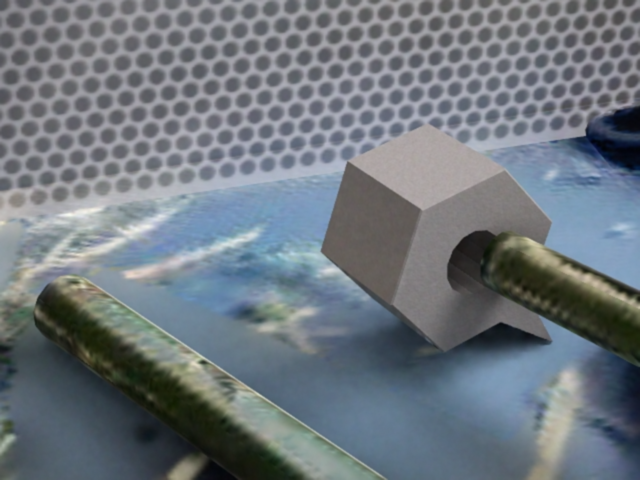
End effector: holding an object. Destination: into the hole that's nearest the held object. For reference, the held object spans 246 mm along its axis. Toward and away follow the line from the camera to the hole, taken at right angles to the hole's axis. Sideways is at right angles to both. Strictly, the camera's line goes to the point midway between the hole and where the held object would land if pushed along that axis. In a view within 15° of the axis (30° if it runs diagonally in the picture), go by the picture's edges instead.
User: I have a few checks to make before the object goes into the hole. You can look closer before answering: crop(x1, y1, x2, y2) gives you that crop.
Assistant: crop(320, 110, 640, 430)
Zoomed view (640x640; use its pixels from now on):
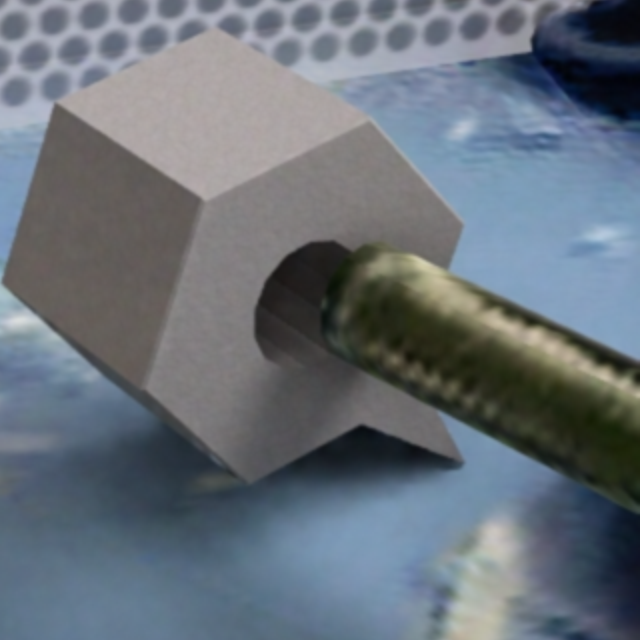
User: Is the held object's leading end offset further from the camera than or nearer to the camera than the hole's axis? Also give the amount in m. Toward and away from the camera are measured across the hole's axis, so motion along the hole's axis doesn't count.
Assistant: further, 0.0098 m
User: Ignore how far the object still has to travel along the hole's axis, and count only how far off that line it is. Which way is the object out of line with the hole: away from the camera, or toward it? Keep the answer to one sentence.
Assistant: It is out of line away from the camera.
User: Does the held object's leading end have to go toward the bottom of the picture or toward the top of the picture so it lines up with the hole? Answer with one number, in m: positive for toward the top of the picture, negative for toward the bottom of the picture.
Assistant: -0.0067
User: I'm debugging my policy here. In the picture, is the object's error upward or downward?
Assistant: Upward
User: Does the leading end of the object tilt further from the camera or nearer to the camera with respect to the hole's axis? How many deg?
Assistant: nearer, 3 degrees
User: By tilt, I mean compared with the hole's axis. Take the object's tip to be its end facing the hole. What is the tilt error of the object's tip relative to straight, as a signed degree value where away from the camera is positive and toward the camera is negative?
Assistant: -3°
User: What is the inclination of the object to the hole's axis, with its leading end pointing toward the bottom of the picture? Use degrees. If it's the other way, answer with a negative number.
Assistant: +5
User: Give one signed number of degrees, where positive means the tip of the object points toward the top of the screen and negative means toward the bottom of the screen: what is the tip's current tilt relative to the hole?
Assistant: -5
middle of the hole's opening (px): [308, 305]
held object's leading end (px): [363, 301]
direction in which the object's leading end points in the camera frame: [-0.60, -0.33, 0.72]
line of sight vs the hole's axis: 46 degrees
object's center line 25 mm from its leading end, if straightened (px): [442, 353]
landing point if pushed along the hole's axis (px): [355, 296]
